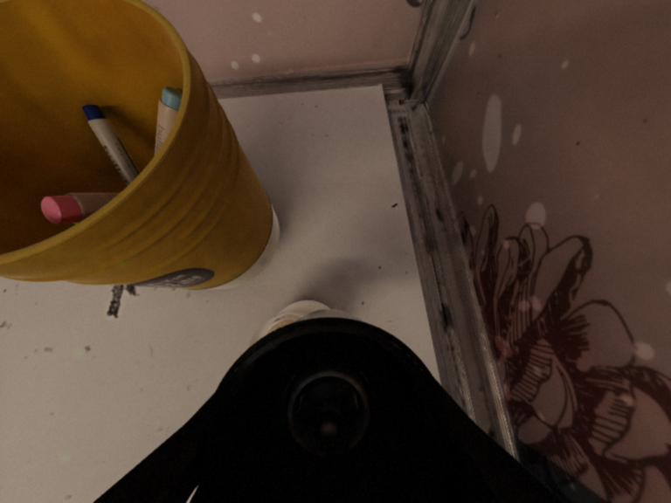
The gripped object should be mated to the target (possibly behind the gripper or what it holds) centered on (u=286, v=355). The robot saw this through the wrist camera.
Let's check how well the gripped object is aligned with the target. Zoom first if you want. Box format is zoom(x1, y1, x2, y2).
zoom(250, 233, 520, 503)
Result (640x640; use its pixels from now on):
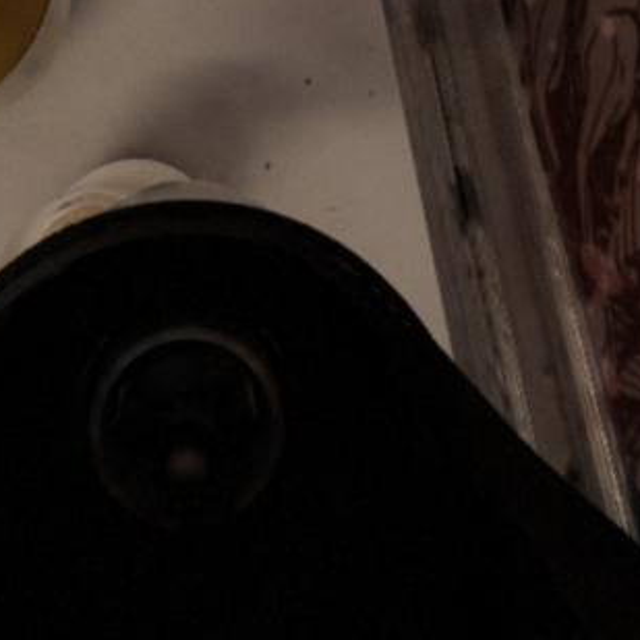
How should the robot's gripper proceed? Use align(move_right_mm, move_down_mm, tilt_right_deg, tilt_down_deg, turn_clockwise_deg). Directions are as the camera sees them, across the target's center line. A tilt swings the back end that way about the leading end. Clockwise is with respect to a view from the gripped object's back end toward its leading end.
align(-21.9, -0.1, -2, -11, 0)
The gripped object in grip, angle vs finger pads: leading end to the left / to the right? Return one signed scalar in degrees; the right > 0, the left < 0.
-1.1
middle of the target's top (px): (85, 288)
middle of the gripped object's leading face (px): (186, 294)
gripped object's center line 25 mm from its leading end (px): (186, 358)
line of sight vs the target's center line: 15.3 degrees
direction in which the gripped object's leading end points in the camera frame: [-0.03, 0.06, 1.00]
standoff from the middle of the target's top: 5.2 mm
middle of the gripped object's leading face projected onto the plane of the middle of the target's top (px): (187, 289)
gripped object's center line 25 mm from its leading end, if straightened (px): (181, 325)
